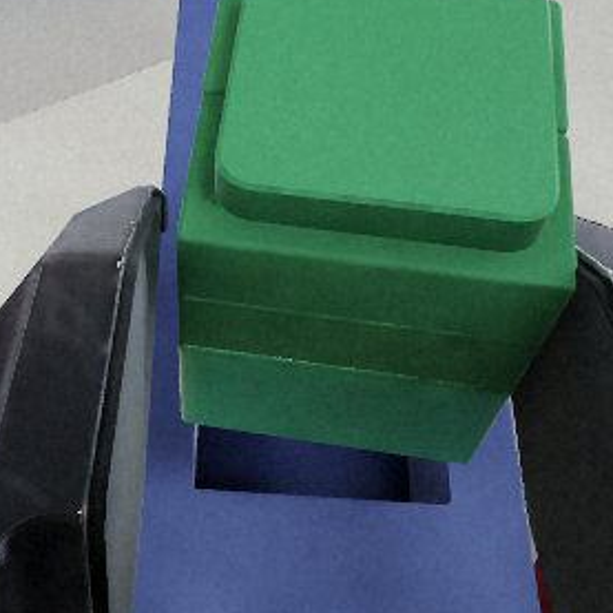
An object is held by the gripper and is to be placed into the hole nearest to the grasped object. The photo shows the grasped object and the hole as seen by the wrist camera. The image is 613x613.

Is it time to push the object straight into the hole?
No. Tilt the object's rear end 3.6° farther from the camera, pivoting on its leading end. Twist it 5.5° counterclockwise, as seen from its rear end. Shift the object 4 mm farther from the camera. Then guide it straight in.
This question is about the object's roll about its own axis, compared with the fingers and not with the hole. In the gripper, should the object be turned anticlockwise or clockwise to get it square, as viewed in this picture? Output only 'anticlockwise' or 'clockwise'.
anticlockwise
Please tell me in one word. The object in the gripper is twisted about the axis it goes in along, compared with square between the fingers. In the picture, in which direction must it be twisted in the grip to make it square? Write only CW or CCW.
CCW
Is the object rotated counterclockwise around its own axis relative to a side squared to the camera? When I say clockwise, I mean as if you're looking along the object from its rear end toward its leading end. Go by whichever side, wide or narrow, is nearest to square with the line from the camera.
Yes
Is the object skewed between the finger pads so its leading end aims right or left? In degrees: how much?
Left, 0.2°
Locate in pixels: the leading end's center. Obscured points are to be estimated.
(333, 317)
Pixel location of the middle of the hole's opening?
(318, 381)
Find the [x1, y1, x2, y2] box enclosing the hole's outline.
[191, 276, 452, 505]
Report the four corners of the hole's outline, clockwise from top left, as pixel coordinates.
(203, 276), (430, 287), (452, 505), (191, 488)
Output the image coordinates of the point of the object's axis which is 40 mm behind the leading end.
(384, 99)
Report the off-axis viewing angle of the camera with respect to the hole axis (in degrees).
28.8°
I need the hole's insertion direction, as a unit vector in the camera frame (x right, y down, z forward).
[0.03, 0.60, 0.80]
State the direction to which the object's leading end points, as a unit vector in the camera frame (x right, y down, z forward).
[0.04, 0.55, 0.83]
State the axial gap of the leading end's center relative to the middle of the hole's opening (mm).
23 mm
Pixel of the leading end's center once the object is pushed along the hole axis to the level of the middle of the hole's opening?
(315, 405)
